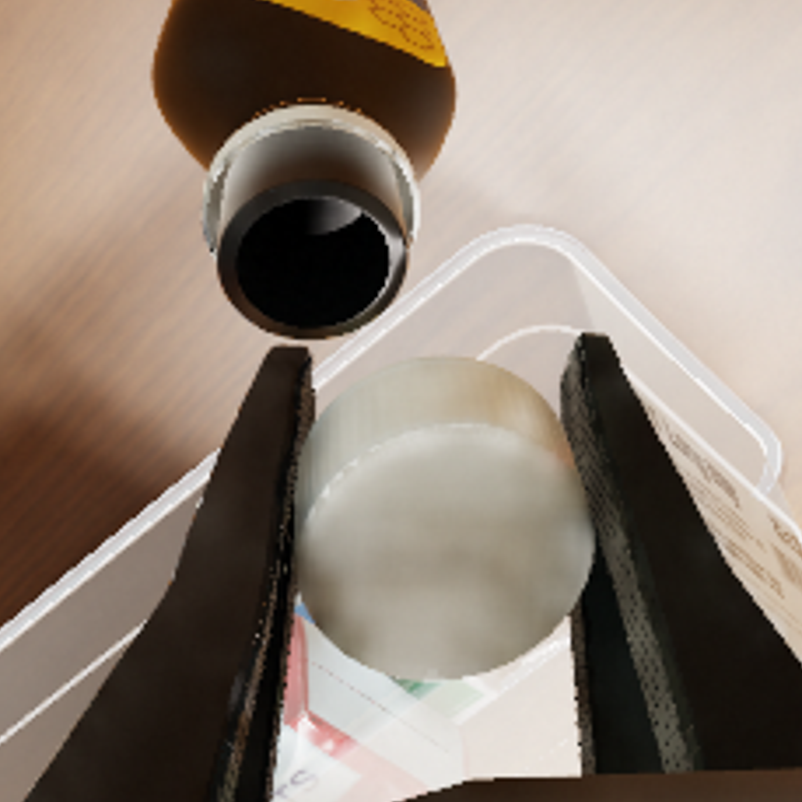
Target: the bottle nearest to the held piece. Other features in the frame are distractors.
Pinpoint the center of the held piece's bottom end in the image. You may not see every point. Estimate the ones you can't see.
(435, 481)
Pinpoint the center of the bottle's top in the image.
(314, 264)
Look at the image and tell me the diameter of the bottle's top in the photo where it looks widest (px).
193 px
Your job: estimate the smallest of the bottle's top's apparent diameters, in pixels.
162 px
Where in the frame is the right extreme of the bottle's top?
(410, 254)
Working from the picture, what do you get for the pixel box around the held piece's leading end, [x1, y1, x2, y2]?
[294, 354, 571, 601]
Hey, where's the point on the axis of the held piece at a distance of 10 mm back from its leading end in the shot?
(444, 536)
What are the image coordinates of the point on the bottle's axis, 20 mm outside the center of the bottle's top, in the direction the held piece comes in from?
(317, 358)
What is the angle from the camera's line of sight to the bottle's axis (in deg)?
32.0°
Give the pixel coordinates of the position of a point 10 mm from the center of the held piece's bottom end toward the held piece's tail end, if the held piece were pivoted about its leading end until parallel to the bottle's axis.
(446, 550)
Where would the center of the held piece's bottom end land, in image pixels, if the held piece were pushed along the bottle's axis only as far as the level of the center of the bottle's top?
(409, 320)
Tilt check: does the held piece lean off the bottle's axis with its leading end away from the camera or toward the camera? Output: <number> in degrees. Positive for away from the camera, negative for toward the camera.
10.8
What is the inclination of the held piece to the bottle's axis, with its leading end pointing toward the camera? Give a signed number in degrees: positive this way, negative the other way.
-10.8
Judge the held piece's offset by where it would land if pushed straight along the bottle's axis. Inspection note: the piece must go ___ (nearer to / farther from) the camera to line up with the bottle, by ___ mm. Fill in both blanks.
Nearer to, 10.3 mm
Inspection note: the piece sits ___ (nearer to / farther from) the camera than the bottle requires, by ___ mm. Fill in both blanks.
Farther from, 10.3 mm
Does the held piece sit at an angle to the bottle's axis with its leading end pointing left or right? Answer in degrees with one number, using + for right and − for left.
0.5
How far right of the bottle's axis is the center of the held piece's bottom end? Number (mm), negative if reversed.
11.7
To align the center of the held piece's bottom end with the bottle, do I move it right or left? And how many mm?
left, 11.7 mm
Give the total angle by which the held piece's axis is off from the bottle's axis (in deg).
10.8°
